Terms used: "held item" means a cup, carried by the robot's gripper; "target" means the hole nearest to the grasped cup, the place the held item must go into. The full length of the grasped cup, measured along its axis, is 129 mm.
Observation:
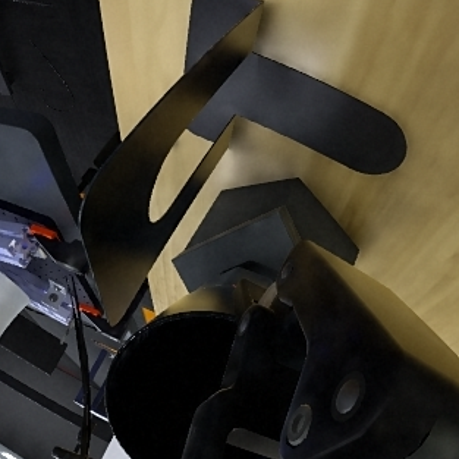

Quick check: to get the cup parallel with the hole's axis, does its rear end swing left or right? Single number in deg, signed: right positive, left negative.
-10
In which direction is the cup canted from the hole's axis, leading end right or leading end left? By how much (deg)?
10° left
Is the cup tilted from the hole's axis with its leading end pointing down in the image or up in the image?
Down
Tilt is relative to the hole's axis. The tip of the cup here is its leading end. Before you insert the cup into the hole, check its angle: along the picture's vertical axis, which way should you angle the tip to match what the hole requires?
Up
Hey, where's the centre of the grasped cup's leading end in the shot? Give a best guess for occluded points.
x=241, y=309
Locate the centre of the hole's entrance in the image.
x=253, y=302
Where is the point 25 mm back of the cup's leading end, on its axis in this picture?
x=237, y=322
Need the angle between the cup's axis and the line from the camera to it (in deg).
18
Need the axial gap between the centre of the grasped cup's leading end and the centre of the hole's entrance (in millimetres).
16.2
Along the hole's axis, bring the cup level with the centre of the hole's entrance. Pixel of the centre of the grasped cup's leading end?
x=247, y=299
